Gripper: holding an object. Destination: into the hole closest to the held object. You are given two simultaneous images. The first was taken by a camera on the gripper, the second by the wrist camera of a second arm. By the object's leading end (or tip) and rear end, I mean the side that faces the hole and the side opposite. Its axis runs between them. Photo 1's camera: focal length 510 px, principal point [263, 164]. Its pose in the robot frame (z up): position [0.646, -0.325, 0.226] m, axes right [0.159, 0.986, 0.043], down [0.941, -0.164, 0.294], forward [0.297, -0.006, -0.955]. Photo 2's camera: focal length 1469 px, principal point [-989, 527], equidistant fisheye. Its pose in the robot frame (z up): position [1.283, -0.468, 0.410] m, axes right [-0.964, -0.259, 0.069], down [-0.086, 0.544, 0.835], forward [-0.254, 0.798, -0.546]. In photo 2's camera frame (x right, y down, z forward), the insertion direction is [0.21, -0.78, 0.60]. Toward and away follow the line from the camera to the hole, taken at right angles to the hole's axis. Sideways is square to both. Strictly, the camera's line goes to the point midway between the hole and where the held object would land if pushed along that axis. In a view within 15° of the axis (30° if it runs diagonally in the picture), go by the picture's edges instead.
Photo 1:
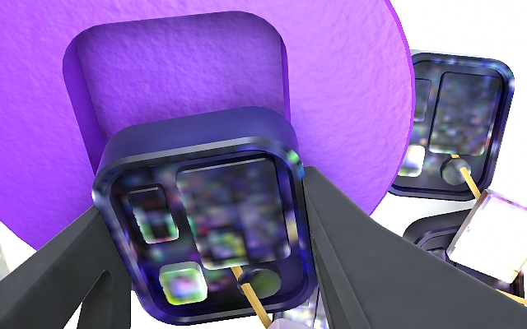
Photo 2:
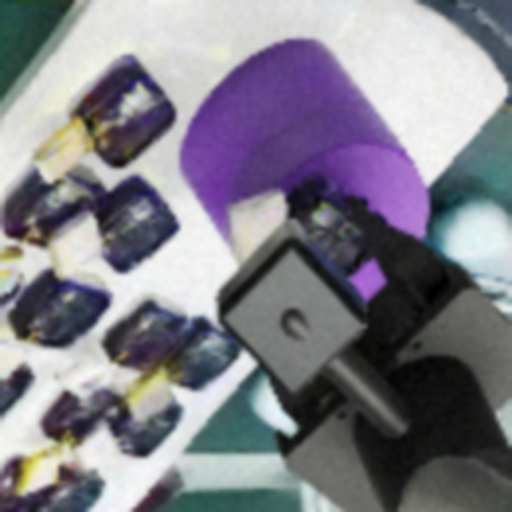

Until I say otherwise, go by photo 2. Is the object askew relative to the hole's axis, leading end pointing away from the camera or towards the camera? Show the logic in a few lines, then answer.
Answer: If it were straight, the object would be seen about 48° from end-on
It's seen about 46° from end-on
Its rear end leans 48 - 46 = 2° towards the camera, so its leading end points away from the camera
Answer: away

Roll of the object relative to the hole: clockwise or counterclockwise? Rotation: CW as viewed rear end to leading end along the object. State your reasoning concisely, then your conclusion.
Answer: Across its leading end, its midline runs from [285, 257] to [345, 192]
Matched to the hole, that would run from [283, 255] to [347, 194]
So it's rolled about 4° counterclockwise
Answer: counterclockwise

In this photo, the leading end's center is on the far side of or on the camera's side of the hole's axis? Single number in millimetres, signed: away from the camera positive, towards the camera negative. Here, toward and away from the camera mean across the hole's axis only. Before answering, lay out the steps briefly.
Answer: Photo 2: leading end at [315, 225], hole at [337, 236]
Photo 1: leading end at [215, 206], hole at [189, 139]
Let g be the gap along the axis, d the offset away from photo 2's camera, and s the offset to the right in photo 2
s ≈ -6.4 mm
In photo 2 it looks -8.8 mm out along the axis: 0.76 g + 0.66 d = -8.8
In photo 1 it looks 14.4 mm out along the axis: 0.51 g - 0.86 d + 0.02 s = 14.4
Solving: g = 2.0 mm, d = -15.7 mm
Answer: -15.7
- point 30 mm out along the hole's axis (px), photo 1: [183, 235]
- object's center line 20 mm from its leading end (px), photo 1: [214, 274]
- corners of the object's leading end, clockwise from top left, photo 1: [90, 129], [291, 95], [314, 266], [157, 290]
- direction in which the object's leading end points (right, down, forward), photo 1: [-0.07, -0.58, 0.81]
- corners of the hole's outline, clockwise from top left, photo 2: [273, 238], [343, 173], [399, 234], [331, 295]
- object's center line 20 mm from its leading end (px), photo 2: [333, 256]
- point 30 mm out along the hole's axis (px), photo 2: [365, 286]
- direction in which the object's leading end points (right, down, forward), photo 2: [0.24, -0.75, 0.62]
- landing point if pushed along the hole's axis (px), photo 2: [313, 222]
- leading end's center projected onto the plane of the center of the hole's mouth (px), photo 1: [215, 200]

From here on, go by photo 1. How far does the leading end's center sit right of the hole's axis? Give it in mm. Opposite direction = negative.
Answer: 5.9

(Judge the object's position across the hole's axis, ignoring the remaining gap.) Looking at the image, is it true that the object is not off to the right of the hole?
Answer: No
